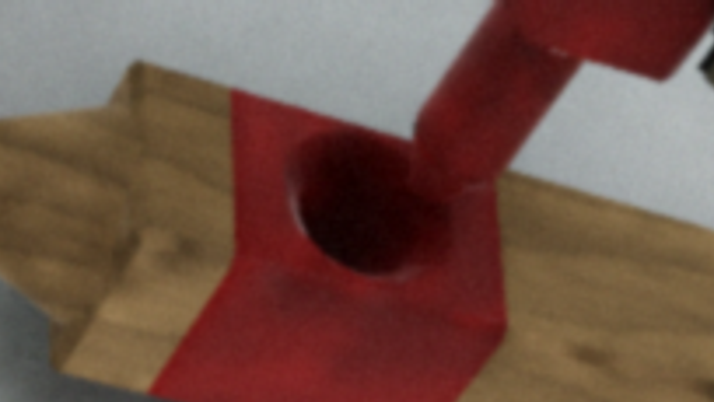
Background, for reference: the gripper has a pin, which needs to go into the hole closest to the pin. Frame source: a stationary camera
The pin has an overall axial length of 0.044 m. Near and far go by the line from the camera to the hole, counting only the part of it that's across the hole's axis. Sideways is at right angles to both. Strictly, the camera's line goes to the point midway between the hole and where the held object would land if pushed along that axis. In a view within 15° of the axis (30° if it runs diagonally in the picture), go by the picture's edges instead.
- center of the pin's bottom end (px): (429,187)
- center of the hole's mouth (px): (369,206)
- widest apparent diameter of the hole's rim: 171 px
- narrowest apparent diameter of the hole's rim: 113 px
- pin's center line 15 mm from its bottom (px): (530,44)
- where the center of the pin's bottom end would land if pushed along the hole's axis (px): (412,210)

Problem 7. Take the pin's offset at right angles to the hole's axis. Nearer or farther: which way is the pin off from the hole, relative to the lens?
Farther

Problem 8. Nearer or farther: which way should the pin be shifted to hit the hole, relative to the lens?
Nearer

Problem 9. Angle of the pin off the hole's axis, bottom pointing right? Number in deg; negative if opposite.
0
